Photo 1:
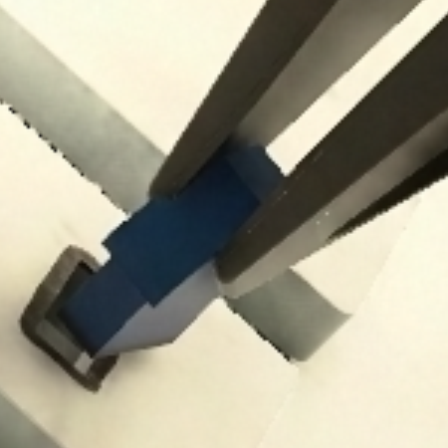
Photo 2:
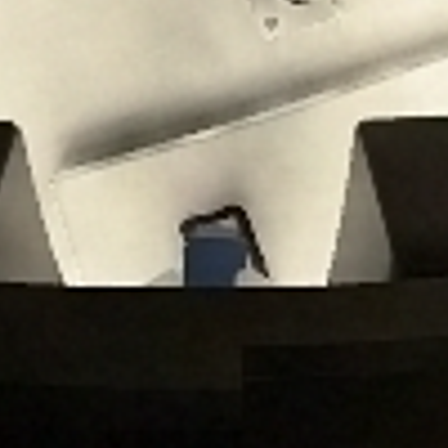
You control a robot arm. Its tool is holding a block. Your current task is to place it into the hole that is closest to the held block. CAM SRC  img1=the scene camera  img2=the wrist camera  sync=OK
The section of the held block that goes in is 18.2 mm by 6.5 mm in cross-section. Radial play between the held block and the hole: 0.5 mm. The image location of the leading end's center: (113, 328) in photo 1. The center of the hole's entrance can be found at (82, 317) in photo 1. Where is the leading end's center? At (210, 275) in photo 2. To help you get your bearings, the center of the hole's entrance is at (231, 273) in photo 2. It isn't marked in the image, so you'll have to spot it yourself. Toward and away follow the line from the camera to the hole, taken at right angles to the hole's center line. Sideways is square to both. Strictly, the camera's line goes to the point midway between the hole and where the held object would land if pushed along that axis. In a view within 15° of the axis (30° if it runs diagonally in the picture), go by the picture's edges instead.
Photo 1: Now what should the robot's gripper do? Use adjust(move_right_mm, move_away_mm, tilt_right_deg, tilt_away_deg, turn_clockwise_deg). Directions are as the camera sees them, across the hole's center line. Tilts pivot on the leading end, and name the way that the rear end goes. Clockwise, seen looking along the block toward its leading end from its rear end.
adjust(-3.3, 0.9, 1, -4, -23)
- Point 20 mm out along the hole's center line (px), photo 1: (196, 202)
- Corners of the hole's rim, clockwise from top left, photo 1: (80, 258), (131, 304), (85, 377), (33, 330)
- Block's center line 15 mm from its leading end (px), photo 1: (201, 239)
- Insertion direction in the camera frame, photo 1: [-0.59, 0.63, 0.51]
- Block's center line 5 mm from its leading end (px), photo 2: (210, 285)
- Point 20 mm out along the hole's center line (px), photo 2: (230, 308)
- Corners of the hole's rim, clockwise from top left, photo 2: (191, 228), (235, 215), (269, 316), (226, 329)
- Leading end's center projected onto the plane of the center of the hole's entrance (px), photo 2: (210, 272)
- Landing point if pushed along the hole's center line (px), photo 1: (101, 341)
